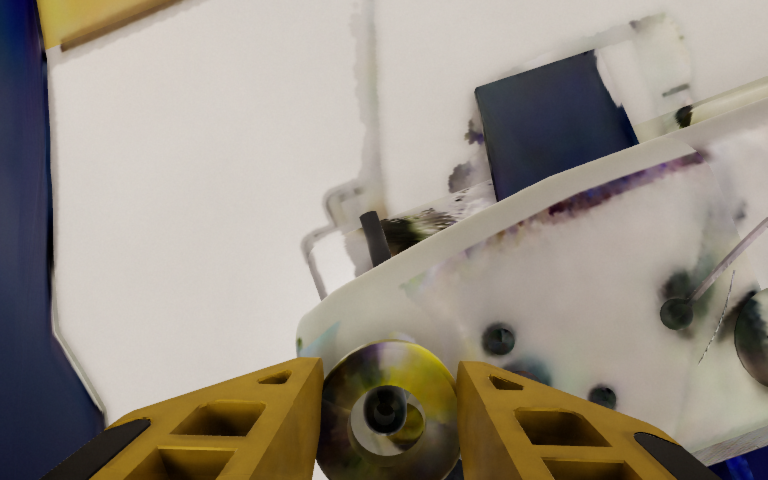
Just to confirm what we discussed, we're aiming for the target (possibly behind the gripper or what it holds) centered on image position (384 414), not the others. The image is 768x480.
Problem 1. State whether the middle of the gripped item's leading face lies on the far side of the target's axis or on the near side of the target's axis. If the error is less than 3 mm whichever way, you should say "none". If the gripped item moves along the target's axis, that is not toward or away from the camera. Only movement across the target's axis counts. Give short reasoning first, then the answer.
Leading end at [386, 415], target at [384, 414]
Gap along the axis ≈ 4.8 mm
Pushed straight on, it lands at [387, 408]
Its miss has a component of 6.4 px to the near side
Scale that way ≈ 4.04 px/mm
Offset = 6.4 / 4.04 = 1.6 mm
Answer: none
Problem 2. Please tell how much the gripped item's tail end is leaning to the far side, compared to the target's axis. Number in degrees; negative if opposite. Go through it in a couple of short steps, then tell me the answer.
Leading end at [386, 415]
10 mm back along its center line: [385, 434]
If it were straight, that would be at [384, 434]
The difference has a component of 0.4 px to the near side
At about 4.75 px/mm, that's 0.4 / 4.75 = 0.1 mm
Its tail end leans asin(0.1 / 10) = 1° that way, so its leading end points to the far side
Answer: -1
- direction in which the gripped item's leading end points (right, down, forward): [0.03, 0.04, 1.00]
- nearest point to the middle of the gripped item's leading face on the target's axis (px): [384, 422]
